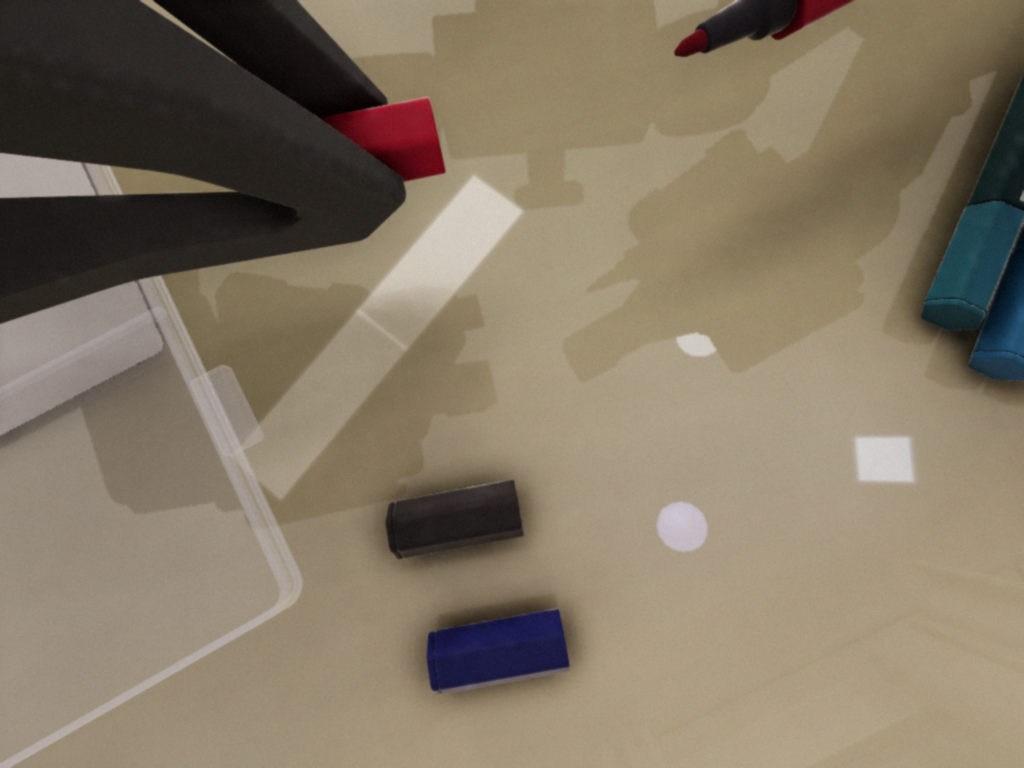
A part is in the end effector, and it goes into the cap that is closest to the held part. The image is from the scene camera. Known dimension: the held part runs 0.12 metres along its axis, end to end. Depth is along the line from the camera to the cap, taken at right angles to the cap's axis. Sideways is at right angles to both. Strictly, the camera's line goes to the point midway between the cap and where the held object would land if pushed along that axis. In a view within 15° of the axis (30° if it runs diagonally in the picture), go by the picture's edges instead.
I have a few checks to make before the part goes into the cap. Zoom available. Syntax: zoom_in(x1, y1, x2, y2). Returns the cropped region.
zoom_in(390, 0, 980, 590)
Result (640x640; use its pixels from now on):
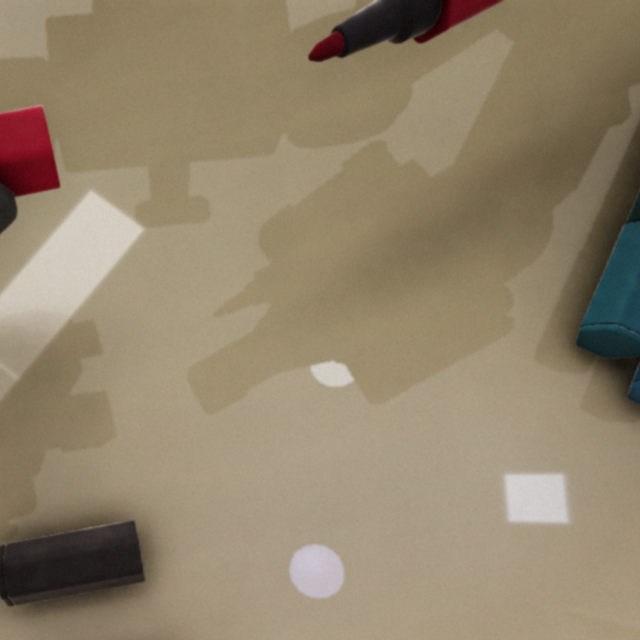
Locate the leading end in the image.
(308,58)
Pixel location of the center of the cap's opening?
(51,146)
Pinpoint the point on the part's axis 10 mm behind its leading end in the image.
(373,24)
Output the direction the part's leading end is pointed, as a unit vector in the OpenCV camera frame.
[-0.87, 0.49, -0.07]
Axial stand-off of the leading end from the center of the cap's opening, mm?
35.3 mm
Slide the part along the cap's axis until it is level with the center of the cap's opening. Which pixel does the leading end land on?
(44,110)
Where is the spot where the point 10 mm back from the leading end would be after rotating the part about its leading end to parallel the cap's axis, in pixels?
(381,44)
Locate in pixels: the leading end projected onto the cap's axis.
(293,98)
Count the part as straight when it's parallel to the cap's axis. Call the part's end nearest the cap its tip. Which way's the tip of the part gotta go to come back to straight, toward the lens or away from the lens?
Away
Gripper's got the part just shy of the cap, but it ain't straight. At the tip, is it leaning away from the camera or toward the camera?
Toward
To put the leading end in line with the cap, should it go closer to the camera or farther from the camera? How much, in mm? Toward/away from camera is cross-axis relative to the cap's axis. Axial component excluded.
Can't tell exactly from this view: probably between 5.0 mm closer and 16.0 mm farther. I'd look again from closer, or from another side.
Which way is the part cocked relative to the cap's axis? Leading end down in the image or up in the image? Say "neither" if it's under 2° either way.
Down
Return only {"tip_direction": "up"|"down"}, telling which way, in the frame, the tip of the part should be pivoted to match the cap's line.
{"tip_direction": "up"}
